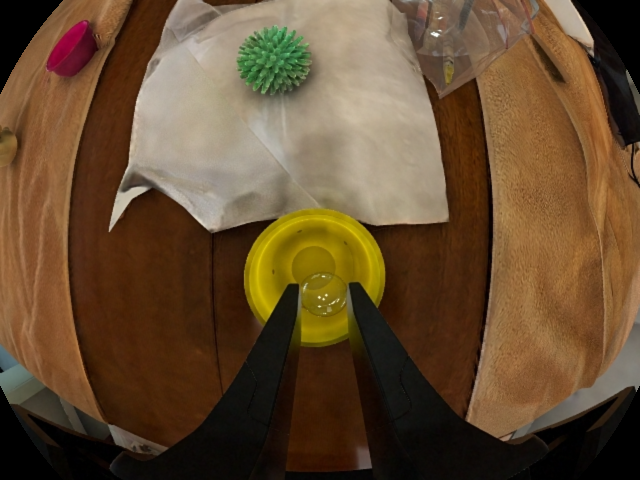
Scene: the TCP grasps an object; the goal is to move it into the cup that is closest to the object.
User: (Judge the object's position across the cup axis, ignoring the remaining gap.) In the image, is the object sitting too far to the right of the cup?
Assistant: Yes

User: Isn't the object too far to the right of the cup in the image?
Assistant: Yes

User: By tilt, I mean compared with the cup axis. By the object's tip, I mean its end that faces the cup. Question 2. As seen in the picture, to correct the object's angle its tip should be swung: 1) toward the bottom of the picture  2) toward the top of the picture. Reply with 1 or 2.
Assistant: 1

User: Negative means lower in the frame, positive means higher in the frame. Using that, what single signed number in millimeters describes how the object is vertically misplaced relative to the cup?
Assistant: -3 mm

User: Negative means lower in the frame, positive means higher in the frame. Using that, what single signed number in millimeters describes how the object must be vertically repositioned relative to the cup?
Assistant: +3 mm
